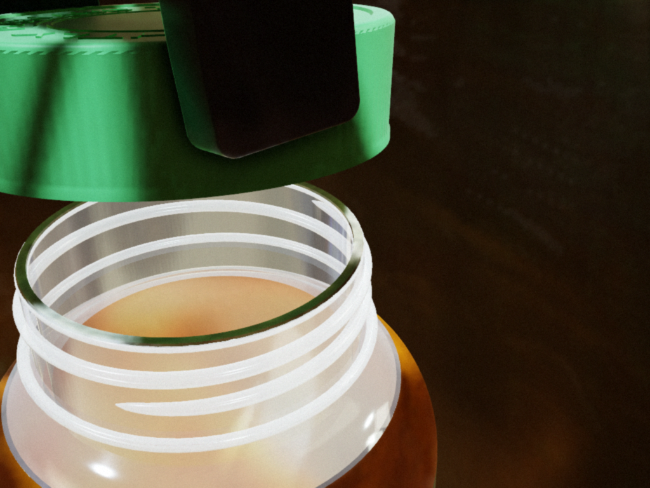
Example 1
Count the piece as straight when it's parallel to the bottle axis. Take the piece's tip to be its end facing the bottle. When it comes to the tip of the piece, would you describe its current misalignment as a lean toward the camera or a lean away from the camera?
Toward
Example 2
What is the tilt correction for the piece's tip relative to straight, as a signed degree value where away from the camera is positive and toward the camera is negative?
+8°
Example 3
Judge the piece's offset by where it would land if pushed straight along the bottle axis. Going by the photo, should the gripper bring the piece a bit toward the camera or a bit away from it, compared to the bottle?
A bit away from the camera, 0.6 mm.
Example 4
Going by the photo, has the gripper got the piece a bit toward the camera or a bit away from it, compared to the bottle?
A bit toward the camera, 0.6 mm.
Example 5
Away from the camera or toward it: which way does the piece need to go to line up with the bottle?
away
